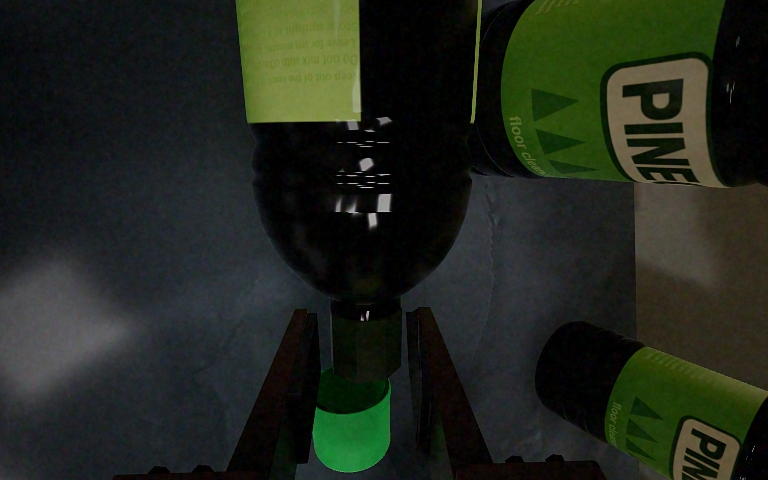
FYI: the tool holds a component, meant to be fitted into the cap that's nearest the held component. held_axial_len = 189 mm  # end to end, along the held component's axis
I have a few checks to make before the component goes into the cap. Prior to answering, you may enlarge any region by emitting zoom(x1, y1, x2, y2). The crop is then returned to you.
zoom(170, 60, 590, 480)
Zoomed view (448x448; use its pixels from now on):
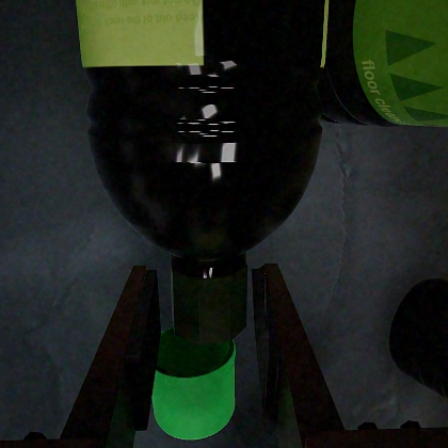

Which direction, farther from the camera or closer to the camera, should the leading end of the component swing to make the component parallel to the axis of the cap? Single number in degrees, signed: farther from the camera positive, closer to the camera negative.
0

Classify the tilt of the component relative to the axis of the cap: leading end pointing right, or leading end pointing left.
Left

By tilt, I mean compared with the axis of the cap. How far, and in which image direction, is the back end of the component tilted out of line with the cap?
2° to the right

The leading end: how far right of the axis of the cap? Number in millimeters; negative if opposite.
+6

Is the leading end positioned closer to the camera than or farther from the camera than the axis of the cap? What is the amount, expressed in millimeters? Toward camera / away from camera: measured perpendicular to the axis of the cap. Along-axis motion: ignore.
Closer, 3 mm
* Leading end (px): (208, 322)
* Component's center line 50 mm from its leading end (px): (206, 173)
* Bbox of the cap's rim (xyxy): [151, 325, 229, 374]
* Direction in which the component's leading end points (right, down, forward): [0.00, 0.97, 0.26]
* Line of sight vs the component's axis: 58°
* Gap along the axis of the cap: 11 mm
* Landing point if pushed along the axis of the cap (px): (210, 351)
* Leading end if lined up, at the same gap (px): (188, 319)
